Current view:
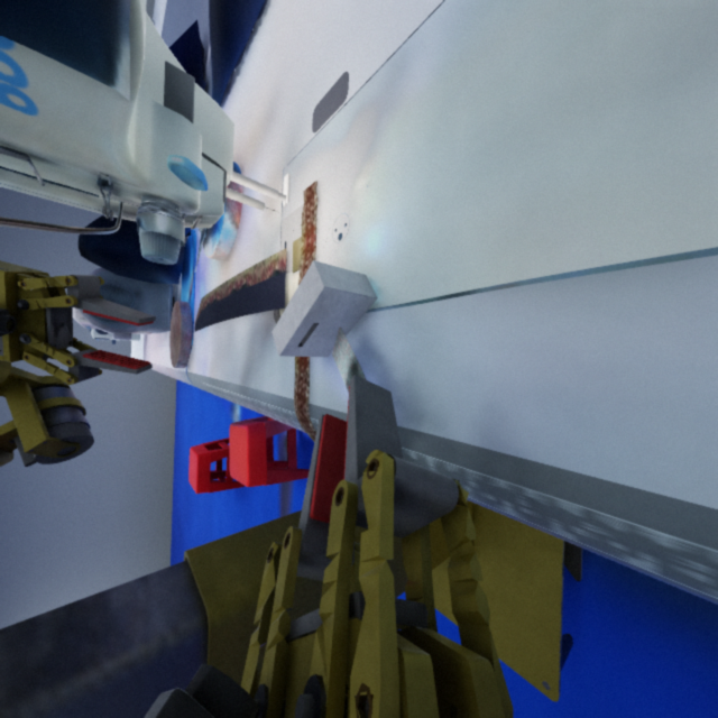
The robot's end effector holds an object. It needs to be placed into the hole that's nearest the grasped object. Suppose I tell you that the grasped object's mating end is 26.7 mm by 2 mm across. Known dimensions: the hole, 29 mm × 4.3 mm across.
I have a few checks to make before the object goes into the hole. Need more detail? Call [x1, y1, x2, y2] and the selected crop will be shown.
[270, 260, 420, 410]
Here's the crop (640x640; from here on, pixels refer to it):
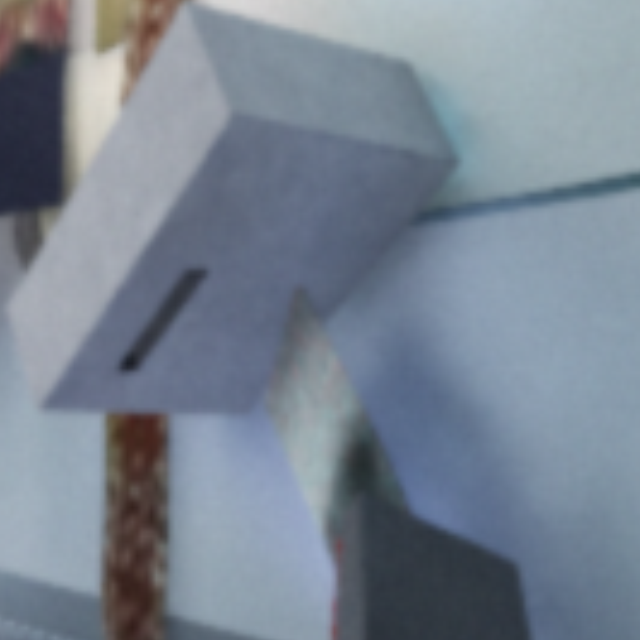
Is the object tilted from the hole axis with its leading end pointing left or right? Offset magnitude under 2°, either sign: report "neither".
neither
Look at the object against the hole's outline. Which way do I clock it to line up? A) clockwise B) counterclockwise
A
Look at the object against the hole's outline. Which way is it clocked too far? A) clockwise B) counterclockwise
B
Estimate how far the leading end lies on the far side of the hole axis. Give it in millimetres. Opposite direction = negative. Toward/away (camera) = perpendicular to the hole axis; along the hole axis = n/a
-1.1
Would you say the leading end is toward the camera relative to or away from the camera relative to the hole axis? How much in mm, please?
toward, 1.1 mm
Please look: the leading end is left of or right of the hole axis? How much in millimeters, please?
right, 17.7 mm
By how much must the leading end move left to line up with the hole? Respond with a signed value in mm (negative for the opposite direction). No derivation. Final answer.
17.7
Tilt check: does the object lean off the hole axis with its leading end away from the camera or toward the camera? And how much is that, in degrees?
away, 14°
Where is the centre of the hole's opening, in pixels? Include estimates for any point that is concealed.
(160, 322)
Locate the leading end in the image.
(282, 346)
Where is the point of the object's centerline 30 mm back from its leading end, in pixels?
(333, 480)
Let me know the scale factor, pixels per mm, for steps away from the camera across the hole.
3.3
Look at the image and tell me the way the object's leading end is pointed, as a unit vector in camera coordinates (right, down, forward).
[-0.30, -0.71, 0.64]
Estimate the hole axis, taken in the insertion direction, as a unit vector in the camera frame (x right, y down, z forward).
[-0.35, -0.83, 0.44]
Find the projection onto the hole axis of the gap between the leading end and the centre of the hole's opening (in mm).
13.2 mm
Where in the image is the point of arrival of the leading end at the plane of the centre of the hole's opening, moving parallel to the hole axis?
(258, 284)
